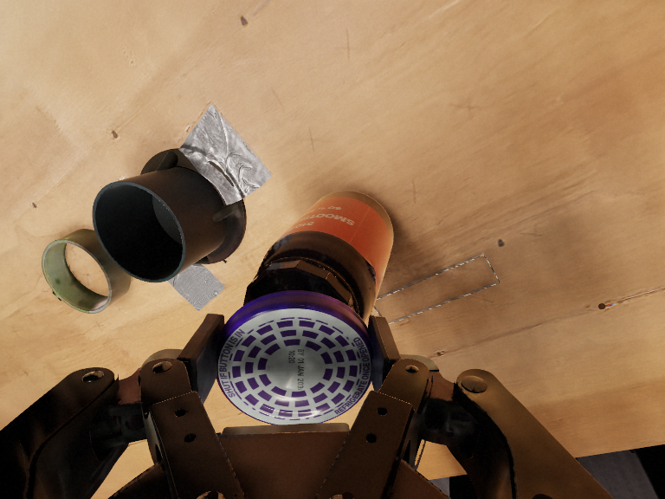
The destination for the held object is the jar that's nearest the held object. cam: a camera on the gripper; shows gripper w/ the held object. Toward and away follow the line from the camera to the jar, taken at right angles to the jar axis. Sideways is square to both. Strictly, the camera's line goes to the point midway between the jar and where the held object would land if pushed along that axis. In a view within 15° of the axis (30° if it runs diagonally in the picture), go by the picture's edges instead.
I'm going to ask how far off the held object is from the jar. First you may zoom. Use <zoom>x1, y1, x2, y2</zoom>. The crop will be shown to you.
<zoom>190, 229, 460, 499</zoom>
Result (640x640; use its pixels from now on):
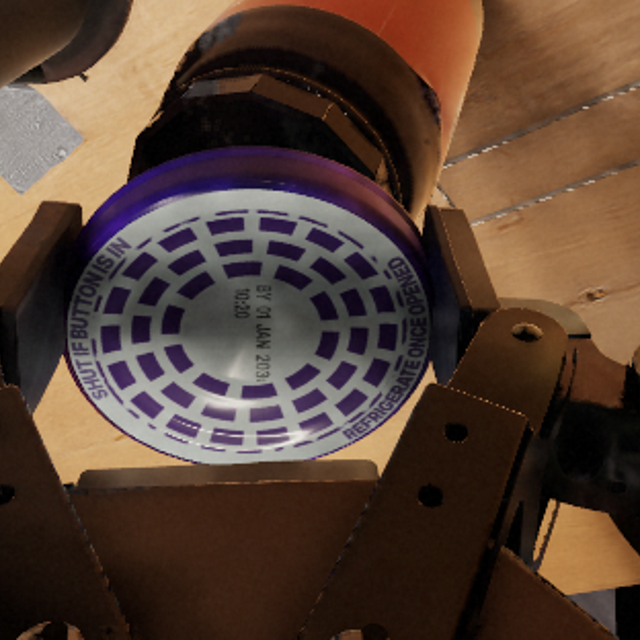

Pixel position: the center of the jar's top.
[253, 216]

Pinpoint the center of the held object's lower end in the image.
[252, 301]

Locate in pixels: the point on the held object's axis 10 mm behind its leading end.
[250, 341]

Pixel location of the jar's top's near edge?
[310, 111]

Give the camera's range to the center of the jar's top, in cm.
19.9 cm

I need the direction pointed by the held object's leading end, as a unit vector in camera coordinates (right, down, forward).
[-0.06, -0.43, 0.90]

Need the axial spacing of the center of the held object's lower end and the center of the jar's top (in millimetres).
29.6

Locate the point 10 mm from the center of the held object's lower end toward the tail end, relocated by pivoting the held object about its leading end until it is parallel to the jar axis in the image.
[232, 339]

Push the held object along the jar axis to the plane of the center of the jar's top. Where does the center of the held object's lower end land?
[300, 211]

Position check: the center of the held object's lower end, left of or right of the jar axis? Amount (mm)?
8.2 mm right

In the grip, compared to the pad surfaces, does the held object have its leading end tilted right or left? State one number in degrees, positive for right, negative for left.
0

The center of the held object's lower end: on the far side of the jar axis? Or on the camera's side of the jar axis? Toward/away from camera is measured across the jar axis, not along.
Camera's side

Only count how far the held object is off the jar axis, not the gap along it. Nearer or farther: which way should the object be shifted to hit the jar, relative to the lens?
Farther

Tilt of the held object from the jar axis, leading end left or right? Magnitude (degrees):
17° left

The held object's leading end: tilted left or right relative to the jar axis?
Left
